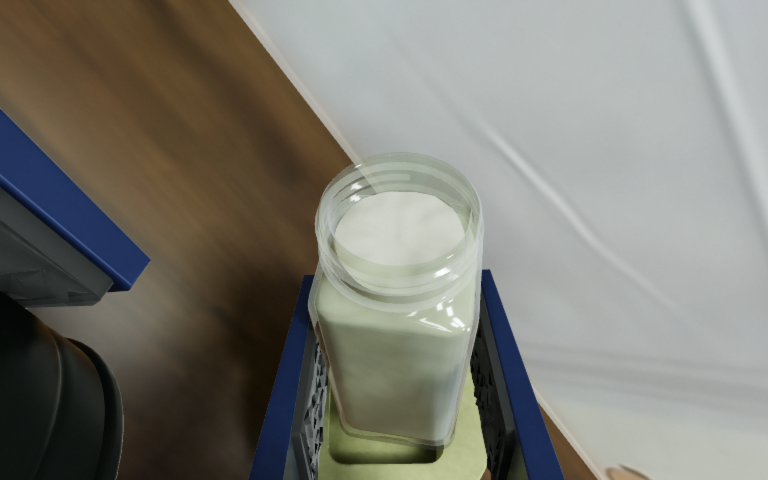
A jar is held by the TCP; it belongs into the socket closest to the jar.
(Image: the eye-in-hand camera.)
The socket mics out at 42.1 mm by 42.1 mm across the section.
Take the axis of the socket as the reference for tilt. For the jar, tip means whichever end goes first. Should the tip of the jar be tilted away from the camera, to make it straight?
Yes
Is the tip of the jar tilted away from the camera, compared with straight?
No
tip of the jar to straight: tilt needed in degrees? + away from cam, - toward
+3°
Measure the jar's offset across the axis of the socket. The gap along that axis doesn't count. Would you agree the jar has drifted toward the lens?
No
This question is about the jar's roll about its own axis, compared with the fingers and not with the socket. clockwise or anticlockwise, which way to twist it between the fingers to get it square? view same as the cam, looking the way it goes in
anticlockwise
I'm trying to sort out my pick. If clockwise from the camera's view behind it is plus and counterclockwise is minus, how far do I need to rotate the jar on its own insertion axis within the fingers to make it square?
-10°
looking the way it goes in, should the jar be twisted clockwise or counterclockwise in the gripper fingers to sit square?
counterclockwise
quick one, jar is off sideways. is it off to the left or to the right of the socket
to the right
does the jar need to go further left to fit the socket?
yes
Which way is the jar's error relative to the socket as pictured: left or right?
Right
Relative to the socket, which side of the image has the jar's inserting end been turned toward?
Right
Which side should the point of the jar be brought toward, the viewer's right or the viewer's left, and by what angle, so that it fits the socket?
The viewer's left, 8°
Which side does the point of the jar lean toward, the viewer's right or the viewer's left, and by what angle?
The viewer's right, 8°
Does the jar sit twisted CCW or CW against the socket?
It sits twisted 11° CW.
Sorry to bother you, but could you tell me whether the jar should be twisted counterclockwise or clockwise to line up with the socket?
Counterclockwise
